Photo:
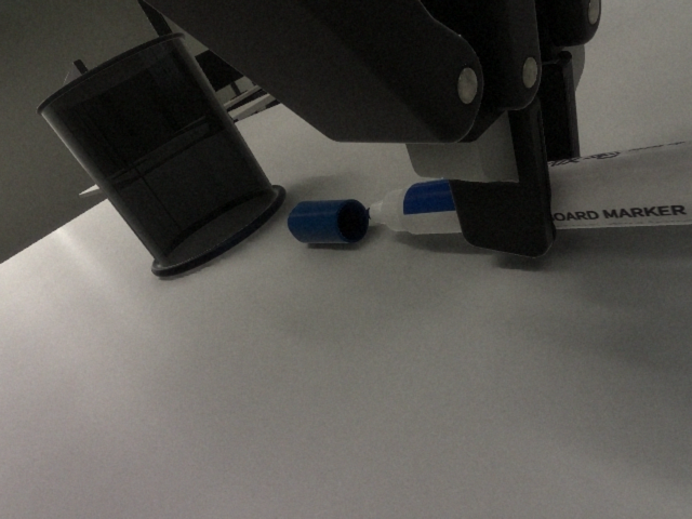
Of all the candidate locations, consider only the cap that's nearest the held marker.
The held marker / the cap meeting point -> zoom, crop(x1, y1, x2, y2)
crop(300, 160, 440, 300)
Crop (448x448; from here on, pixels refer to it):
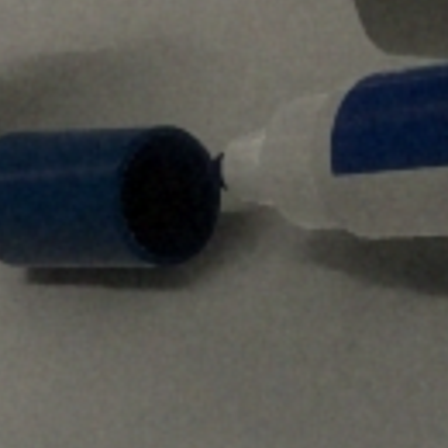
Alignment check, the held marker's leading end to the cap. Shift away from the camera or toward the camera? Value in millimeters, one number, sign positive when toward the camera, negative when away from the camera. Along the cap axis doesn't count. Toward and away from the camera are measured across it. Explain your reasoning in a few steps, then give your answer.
Leading end at [210, 172], cap at [169, 196]
Gap along the axis ≈ 8.8 mm
Pushed straight in, it lands at [160, 174]
Its miss has a component of 7.7 px toward the camera
Scale that way ≈ 6.79 px/mm
Offset = 7.7 / 6.79 = 1.1 mm
So: -1.1
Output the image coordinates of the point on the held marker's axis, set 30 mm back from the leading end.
[413, 152]
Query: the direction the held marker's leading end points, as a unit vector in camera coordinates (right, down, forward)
[-0.60, -0.02, 0.80]
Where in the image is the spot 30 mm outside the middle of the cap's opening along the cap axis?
[359, 192]
